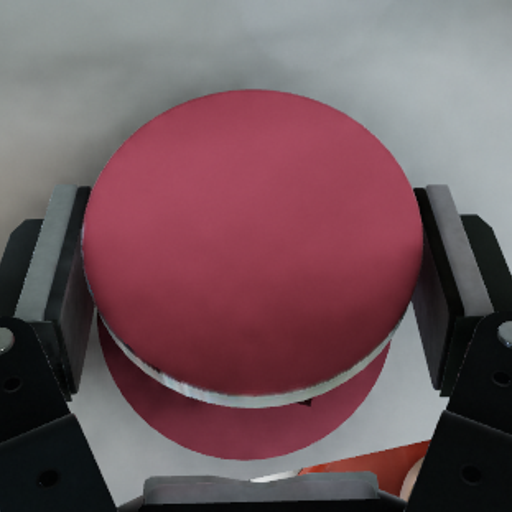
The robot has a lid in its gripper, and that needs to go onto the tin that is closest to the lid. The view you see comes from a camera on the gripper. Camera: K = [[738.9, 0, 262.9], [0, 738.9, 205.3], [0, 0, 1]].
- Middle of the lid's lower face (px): x=252, y=242
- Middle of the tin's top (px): x=249, y=305
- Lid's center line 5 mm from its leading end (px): x=252, y=231
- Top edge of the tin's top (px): x=249, y=156
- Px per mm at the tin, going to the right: 4.6
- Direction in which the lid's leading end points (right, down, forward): [0.00, 0.48, 0.88]
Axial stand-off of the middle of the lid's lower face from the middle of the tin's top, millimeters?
Hard to tell when looking along the axis: probably 4 to 22 mm. A look from the side would settle it.
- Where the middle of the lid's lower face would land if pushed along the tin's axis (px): x=245, y=247
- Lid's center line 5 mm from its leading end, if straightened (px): x=255, y=240
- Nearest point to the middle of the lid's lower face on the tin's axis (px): x=256, y=306
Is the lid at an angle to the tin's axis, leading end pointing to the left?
No
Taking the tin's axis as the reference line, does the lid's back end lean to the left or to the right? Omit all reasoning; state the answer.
Left
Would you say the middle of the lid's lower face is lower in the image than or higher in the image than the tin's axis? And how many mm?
Higher, 12.6 mm
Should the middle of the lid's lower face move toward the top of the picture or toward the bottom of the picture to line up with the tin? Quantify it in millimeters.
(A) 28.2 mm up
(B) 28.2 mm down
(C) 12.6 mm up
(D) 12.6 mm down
D
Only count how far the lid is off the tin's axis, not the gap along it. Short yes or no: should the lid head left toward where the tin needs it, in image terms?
No
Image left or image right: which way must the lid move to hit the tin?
Image right
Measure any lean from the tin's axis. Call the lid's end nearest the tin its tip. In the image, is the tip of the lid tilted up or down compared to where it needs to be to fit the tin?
down
